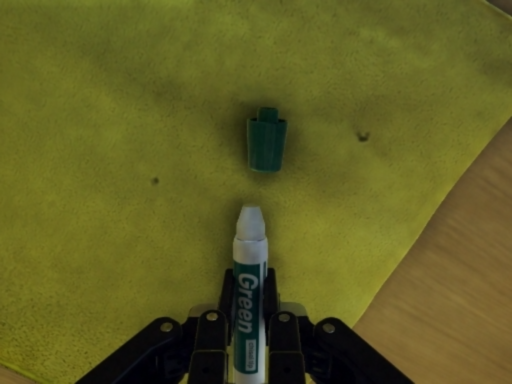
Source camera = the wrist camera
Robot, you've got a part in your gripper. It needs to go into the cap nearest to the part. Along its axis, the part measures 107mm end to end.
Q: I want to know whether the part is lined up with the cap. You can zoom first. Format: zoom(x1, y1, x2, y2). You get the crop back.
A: zoom(150, 140, 340, 330)
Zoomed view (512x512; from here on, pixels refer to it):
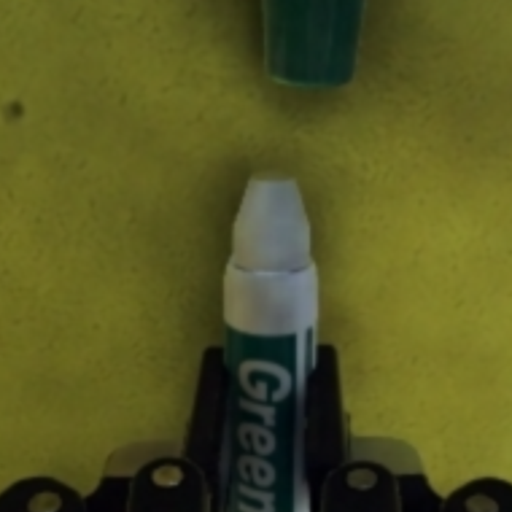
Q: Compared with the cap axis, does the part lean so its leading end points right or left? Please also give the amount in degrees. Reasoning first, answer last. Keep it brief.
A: Leading end at x=272, y=176
50 mm back along its center line: x=269, y=422
If it were straight, that would be at x=262, y=406
The difference has a component of 7.4 px right
At about 5.0 px/mm, that's 7.4 / 5.0 = 1.5 mm
Its tail end leans asin(1.5 / 50) = 2° that way, so its leading end points left
Final answer: 2° left
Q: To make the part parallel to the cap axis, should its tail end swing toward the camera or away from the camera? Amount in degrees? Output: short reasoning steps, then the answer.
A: Leading end at x=272, y=176
50 mm back along its center line: x=269, y=422
If it were straight, that would be at x=262, y=406
The difference has a component of 16.9 px toward the camera
At about 3.01 px/mm, that's 16.9 / 3.01 = 5.6 mm
Its tail end leans asin(5.6 / 50) = 6° that way, so its leading end points away from the camera
Final answer: 6° away
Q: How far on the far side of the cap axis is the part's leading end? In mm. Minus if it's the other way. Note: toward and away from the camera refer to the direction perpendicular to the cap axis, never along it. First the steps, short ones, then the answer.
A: Leading end at x=272, y=176, cap at x=310, y=75
Gap along the axis ≈ 19.6 mm
Pushed straight in, it lands at x=276, y=73
Its miss has a component of 0.1 px away from the camera
Scale that way ≈ 1.43 px/mm
Offset = 0.1 / 1.43 = 0.1 mm
Final answer: 0.1
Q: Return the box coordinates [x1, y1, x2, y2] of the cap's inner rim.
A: [269, 65, 351, 86]
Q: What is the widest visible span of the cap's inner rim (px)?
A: 82
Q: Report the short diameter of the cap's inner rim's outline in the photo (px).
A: 21
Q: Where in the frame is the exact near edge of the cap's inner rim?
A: x=310, y=86
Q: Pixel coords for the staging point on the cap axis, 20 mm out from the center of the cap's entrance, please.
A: x=304, y=179
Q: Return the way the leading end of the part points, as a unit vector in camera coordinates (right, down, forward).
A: [0.02, -0.98, -0.21]
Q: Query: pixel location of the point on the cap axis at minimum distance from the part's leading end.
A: x=304, y=177
